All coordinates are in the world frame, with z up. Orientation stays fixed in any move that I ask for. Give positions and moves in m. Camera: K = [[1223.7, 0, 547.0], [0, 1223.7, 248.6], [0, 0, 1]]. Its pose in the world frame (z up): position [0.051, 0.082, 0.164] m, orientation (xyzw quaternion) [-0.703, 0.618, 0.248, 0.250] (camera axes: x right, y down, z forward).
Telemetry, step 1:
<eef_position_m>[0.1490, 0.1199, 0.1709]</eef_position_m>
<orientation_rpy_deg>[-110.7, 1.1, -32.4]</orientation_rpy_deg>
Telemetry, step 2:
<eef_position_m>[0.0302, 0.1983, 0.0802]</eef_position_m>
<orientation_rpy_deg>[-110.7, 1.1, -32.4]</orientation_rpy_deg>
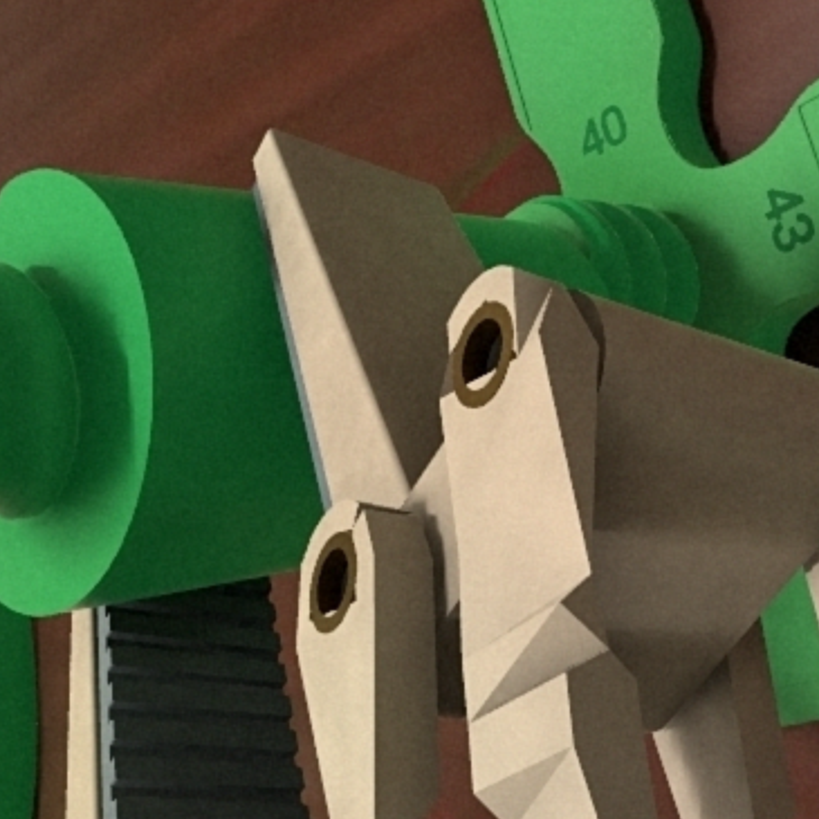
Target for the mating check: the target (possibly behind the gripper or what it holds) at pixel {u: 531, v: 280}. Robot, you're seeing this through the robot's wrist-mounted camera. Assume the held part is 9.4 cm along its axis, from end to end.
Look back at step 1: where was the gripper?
[0.1490, 0.1199, 0.1709]

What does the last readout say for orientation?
[-110.7, 1.1, -32.4]

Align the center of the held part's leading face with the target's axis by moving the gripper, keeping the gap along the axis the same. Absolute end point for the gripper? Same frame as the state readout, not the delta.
[0.0431, 0.1977, 0.0802]
